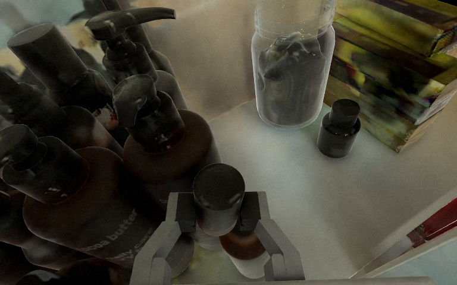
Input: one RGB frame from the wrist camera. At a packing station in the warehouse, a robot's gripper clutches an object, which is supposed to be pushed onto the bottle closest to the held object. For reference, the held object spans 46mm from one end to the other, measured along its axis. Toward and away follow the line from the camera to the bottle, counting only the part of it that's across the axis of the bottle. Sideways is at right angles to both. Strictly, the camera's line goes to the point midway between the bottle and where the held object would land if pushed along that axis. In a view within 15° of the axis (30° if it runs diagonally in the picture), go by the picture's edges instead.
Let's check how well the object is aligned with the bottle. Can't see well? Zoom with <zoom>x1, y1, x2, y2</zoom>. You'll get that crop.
<zoom>120, 135, 270, 285</zoom>
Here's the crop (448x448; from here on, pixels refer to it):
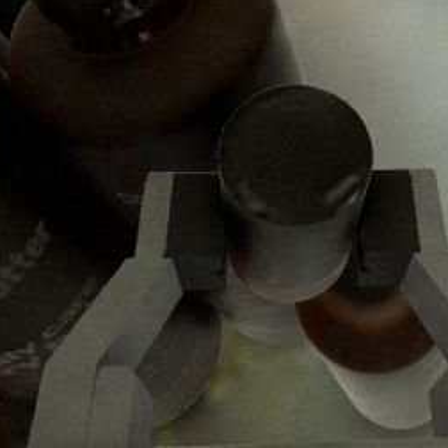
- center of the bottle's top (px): [368, 275]
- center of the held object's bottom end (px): [288, 241]
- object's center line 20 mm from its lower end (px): [291, 206]
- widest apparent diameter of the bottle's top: 107 px
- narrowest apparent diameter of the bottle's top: 103 px
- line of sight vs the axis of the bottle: 19 deg
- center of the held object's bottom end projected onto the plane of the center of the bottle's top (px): [312, 283]

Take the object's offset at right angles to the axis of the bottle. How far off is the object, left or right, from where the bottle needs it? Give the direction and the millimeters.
13.8 mm left

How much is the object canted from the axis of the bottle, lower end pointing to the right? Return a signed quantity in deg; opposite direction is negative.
-12

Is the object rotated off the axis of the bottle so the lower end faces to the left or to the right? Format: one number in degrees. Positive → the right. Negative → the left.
-12

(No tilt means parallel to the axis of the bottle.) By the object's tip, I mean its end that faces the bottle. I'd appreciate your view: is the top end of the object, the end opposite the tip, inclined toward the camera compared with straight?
Yes
